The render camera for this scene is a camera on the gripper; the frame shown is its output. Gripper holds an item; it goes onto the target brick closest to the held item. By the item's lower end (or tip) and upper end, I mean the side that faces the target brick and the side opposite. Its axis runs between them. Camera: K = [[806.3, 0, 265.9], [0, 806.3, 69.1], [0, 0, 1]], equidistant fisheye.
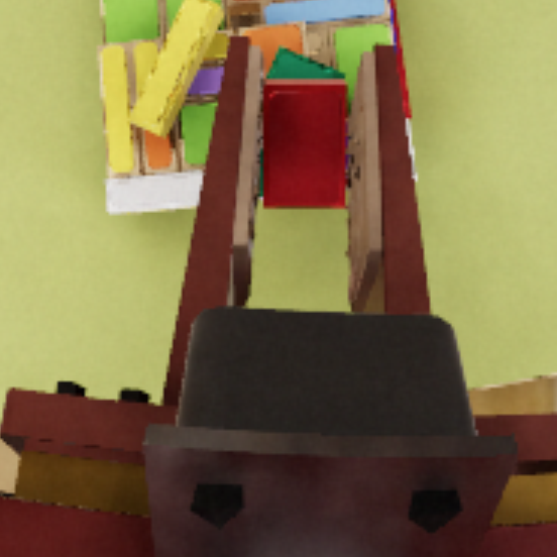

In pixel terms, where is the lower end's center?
(304, 138)
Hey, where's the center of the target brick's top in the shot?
(283, 125)
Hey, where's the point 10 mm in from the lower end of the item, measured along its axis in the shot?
(304, 148)
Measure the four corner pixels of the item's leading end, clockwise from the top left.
(264, 79), (343, 79), (342, 195), (265, 196)
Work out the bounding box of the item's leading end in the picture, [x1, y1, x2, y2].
[264, 79, 343, 196]
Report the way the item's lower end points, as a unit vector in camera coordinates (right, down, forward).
[0.03, -0.09, 1.00]
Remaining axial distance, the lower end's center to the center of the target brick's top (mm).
Can't tell exactly when looking along the axis: probably 3 to 21 mm. A side view would help.
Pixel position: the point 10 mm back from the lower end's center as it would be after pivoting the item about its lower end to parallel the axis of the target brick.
(304, 133)
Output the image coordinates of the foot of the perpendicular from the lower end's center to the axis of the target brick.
(282, 119)
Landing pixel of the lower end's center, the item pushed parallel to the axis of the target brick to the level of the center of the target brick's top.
(304, 142)
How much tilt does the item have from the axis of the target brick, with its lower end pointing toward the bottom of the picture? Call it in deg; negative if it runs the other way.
-15
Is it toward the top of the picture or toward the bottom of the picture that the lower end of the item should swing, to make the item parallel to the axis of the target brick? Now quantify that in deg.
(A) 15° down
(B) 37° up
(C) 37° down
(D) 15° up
A
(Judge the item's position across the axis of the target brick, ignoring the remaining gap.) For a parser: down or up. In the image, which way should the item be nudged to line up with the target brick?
up
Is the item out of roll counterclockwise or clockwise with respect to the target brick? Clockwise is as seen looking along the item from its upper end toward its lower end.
Counterclockwise
